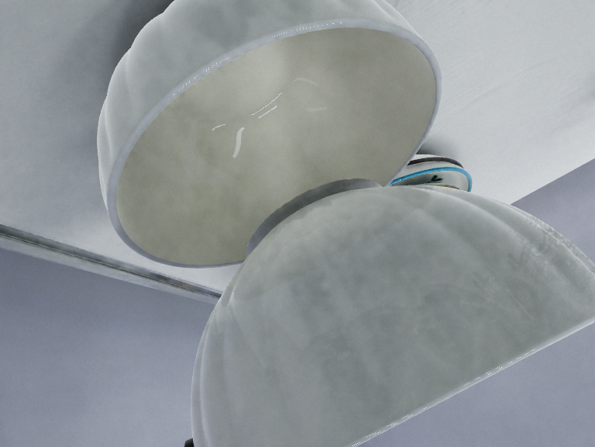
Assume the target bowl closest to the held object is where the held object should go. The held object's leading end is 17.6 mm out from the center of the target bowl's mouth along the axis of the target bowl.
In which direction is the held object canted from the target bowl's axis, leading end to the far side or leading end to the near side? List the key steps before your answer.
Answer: If it were straight, the held object would be seen about 67° from end-on
It's seen about 64° from end-on
Its back end leans 67 - 64 = 3° to the near side, so its leading end points to the far side
=> far side
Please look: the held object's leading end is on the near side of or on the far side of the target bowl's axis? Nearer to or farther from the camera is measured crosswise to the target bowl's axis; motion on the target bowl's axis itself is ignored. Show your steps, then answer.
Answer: Leading end at (317, 229), target bowl at (290, 177)
Gap along the axis ≈ 17.6 mm
Pushed straight in, it lands at (297, 191)
Its miss has a component of 15.4 px to the far side
Scale that way ≈ 1.36 px/mm
Offset = 15.4 / 1.36 = 11.3 mm
=> far side
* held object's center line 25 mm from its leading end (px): (349, 289)
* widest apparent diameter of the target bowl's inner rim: 347 px
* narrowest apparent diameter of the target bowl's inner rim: 191 px
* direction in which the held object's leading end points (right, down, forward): [-0.39, -0.79, 0.48]
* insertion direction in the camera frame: [-0.41, -0.81, 0.42]
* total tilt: 4°
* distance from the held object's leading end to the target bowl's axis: 11.3 mm
